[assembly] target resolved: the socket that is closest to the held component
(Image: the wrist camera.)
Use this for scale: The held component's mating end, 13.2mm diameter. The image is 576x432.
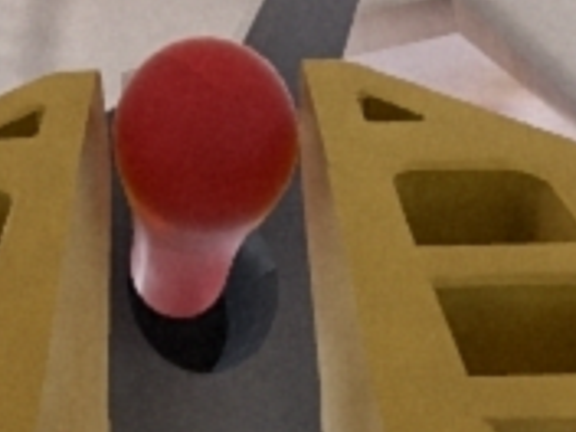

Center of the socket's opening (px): (203, 282)
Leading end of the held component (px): (178, 265)
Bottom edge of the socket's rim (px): (205, 374)
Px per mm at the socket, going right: 8.7
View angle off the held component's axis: 18°
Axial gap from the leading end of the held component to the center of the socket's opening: 5.0 mm
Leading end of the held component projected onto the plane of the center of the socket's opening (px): (170, 274)
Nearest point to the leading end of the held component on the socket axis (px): (213, 274)
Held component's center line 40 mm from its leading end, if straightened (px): (280, 161)

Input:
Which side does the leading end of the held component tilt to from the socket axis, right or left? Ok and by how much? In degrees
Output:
Right, 7°

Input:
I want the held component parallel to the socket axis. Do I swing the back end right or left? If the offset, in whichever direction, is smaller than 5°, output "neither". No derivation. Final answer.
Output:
Right

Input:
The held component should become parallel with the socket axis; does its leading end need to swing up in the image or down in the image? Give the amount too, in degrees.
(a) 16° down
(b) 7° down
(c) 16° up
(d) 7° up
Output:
d

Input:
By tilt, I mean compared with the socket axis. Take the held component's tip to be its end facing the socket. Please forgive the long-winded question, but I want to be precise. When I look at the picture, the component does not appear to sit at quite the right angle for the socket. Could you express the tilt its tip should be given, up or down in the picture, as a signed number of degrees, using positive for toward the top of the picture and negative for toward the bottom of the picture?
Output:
+7°

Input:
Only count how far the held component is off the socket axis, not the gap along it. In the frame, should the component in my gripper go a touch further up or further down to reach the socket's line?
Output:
down

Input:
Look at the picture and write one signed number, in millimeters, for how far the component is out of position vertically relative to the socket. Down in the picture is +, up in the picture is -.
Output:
-0.7 mm
